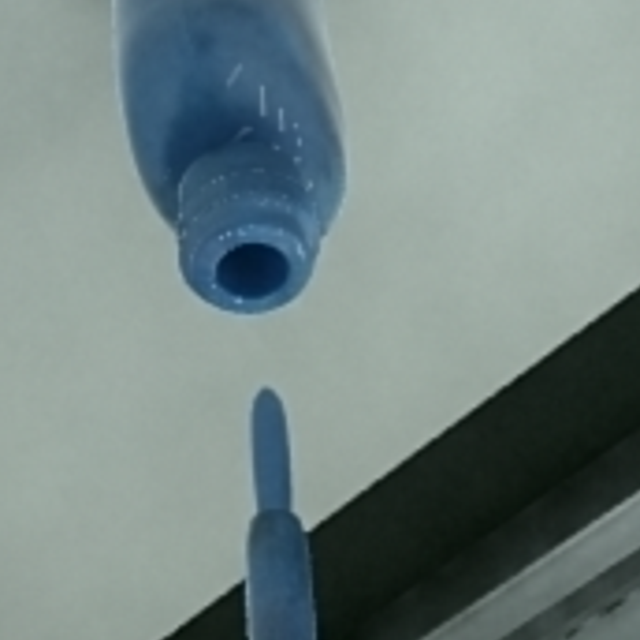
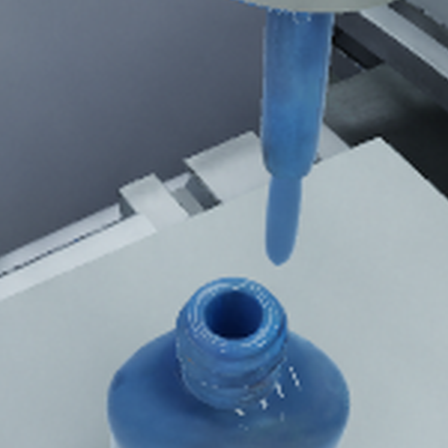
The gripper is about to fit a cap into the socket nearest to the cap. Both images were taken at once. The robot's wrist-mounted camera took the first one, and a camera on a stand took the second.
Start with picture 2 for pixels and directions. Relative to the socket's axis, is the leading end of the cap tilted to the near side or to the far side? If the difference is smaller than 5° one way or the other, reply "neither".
neither

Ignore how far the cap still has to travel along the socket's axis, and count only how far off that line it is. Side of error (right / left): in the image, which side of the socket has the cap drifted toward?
Right

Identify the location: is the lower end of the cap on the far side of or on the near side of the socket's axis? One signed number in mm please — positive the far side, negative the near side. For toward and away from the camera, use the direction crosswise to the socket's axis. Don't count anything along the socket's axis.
-0.4
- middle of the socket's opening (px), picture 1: (252,271)
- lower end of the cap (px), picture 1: (266,392)
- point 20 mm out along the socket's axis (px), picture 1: (273,450)
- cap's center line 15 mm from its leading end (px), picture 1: (276,542)
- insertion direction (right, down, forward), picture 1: [-0.03, -0.58, 0.81]
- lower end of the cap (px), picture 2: (278,260)
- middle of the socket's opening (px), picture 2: (233,314)
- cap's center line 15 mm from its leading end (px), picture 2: (289,149)
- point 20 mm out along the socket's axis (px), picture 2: (237,182)
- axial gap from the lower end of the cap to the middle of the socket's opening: 10.2 mm
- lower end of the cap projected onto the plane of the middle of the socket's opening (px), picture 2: (271,320)
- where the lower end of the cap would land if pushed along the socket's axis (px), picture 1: (256,306)
